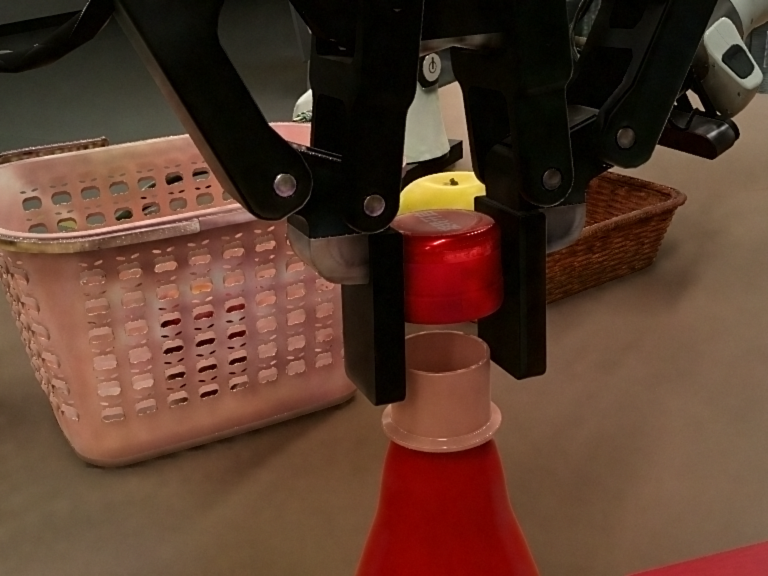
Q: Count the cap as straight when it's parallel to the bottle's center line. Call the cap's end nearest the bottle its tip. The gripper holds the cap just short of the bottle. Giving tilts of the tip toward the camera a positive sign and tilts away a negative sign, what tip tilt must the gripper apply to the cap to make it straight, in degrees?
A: -3.7°
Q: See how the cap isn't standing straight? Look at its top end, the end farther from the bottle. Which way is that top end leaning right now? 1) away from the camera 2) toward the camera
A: 1
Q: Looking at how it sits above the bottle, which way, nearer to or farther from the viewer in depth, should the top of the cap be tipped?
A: Toward the viewer
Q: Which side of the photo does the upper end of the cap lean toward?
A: The left.
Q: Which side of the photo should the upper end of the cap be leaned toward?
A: The right.
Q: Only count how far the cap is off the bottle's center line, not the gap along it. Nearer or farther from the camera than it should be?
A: nearer
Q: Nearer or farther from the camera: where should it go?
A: farther
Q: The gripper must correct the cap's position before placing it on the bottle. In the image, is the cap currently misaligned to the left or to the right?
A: To the right
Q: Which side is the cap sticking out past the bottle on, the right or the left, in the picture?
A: right
